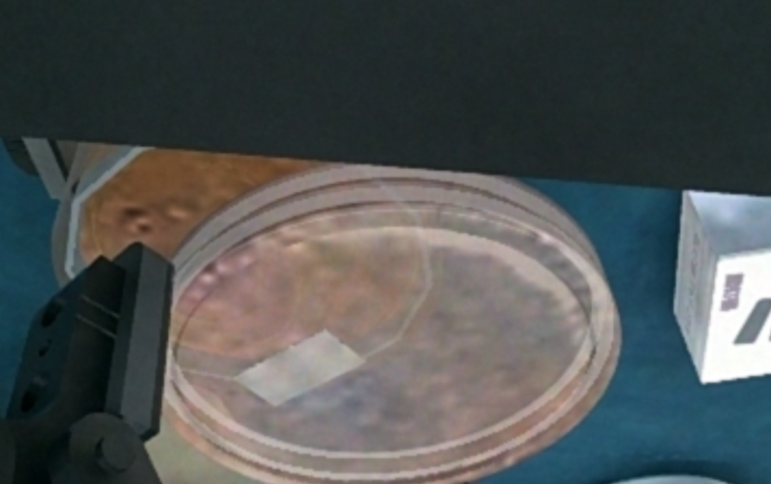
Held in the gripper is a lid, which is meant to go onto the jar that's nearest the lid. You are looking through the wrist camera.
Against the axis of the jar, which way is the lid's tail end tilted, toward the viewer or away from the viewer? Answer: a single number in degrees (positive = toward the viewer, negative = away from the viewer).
+1
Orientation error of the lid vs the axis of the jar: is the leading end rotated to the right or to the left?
left
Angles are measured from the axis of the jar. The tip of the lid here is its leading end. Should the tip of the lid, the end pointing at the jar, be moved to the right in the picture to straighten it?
Yes
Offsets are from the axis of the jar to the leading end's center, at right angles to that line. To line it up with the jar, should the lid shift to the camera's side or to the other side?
the other side
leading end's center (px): (380, 334)
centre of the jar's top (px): (251, 277)
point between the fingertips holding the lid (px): (296, 369)
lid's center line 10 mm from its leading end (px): (383, 376)
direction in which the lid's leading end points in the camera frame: [-0.05, -0.73, 0.68]
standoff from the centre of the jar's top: 2.1 cm
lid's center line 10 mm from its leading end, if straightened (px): (382, 376)
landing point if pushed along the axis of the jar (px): (376, 259)
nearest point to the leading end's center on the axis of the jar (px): (244, 353)
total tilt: 2 degrees
